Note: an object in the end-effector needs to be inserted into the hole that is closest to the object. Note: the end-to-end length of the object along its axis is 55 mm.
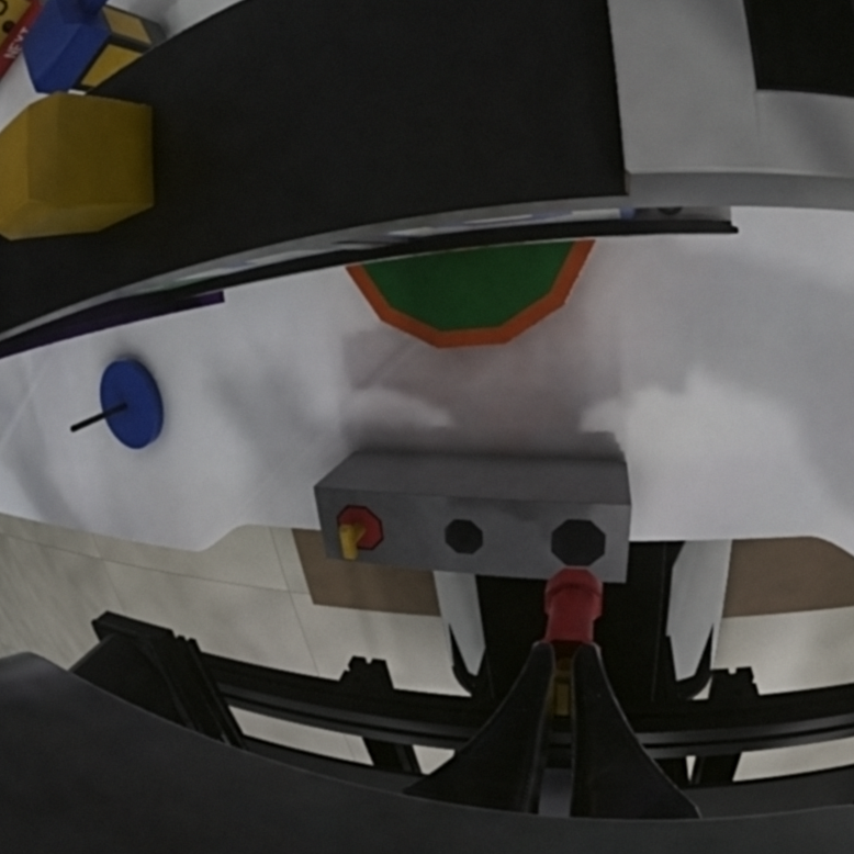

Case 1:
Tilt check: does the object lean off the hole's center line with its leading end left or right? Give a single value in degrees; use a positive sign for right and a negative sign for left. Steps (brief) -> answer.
Leading end at [574, 589]
50 mm back along its center line: [563, 687]
If it were straight, that would be at [565, 691]
The difference has a component of 1.6 px left
At about 3.63 px/mm, that's 1.6 / 3.63 = 0.4 mm
Its back end leans asin(0.4 / 50) = 0° that way
Answer: 0
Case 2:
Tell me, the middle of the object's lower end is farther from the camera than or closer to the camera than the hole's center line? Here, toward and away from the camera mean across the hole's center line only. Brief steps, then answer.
Leading end at [574, 589], hole at [578, 543]
Gap along the axis ≈ 26.3 mm
Pushed straight in, it lands at [577, 551]
Its miss has a component of 7.6 px farther from the camera
Scale that way ≈ 2.16 px/mm
Offset = 7.6 / 2.16 = 3.5 mm
Answer: Farther
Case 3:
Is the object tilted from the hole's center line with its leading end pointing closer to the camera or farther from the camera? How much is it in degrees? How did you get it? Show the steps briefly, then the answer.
If it were straight, the object would be seen about 36° from end-on
It's seen about 34° from end-on
Its back end leans 36 - 34 = 2° closer to the camera, so its leading end points farther from the camera
Answer: Farther, 2 degrees
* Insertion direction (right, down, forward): [0.11, -0.32, 0.94]
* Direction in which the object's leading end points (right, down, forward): [0.12, -0.29, 0.95]
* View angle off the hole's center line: 31 degrees
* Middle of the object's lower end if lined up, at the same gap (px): [574, 581]
